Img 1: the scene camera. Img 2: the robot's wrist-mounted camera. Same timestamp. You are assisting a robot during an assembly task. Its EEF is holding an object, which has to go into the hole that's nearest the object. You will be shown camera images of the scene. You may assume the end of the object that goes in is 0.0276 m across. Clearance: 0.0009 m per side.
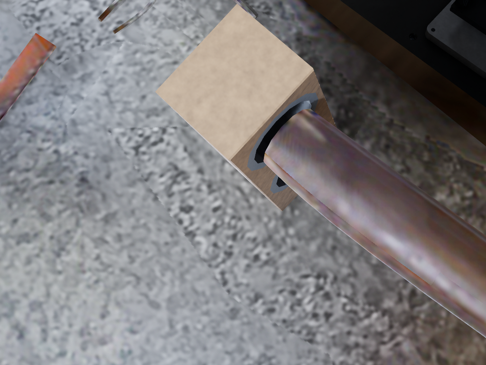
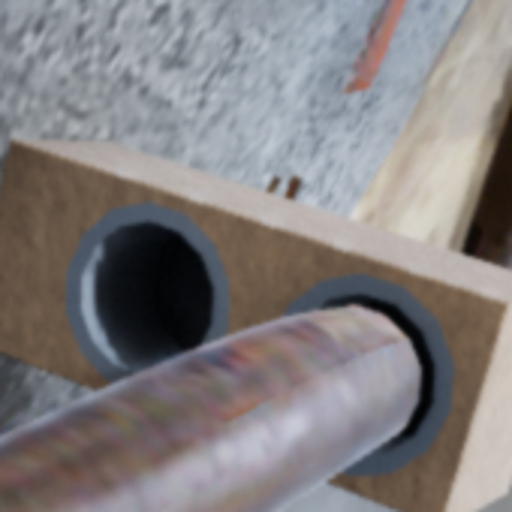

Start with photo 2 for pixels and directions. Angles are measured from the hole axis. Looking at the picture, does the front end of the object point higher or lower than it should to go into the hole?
higher
